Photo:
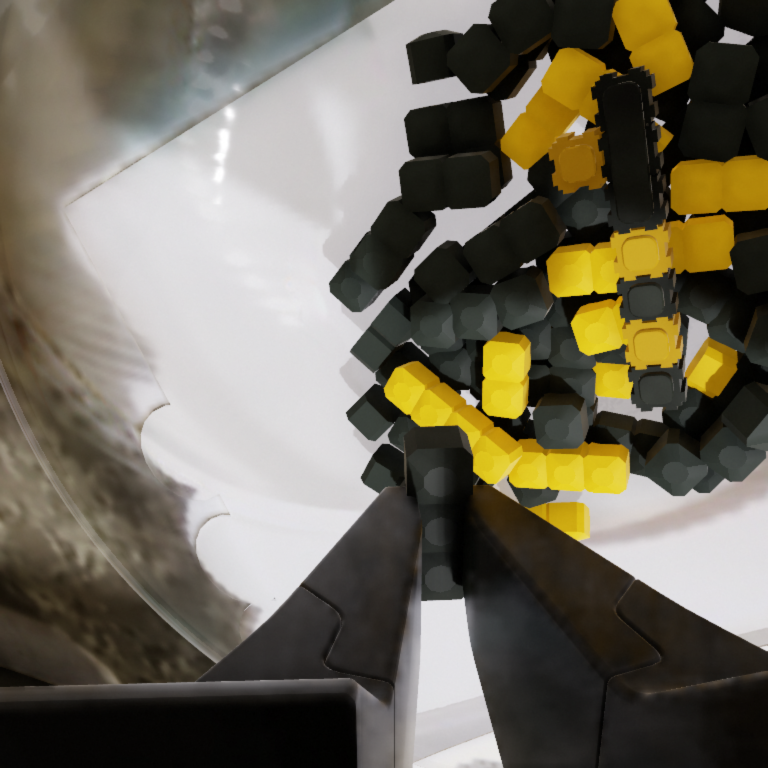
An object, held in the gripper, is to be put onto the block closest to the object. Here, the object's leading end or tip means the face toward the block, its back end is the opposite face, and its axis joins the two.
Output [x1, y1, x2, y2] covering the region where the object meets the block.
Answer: [240, 300, 670, 730]
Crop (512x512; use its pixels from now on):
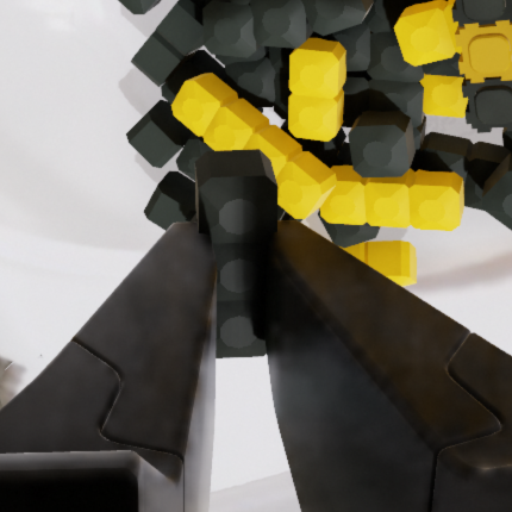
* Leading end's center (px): (232, 240)
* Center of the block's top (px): (311, 98)
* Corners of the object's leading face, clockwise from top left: (194, 151), (270, 148), (268, 322), (197, 325)
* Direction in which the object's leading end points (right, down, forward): [-0.03, -0.38, 0.92]
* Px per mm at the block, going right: 6.6
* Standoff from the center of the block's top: 40 mm
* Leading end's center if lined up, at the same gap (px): (230, 222)
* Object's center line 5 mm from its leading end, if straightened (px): (219, 262)
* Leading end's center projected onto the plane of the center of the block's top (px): (313, 112)
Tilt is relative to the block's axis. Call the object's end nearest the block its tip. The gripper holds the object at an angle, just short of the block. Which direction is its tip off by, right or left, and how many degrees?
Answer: Left, 22.8 degrees
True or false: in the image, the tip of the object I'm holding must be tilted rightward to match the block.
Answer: True
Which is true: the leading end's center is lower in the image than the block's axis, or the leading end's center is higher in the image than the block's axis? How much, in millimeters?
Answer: 2 mm lower
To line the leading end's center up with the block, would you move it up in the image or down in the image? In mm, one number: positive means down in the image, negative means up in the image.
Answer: -2
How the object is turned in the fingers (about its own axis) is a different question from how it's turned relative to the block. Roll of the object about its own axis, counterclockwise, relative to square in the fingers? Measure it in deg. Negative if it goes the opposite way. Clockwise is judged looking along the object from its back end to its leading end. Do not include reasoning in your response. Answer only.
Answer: 1.3
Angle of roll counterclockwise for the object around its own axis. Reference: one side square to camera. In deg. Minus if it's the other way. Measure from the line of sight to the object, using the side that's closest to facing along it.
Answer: -8.3
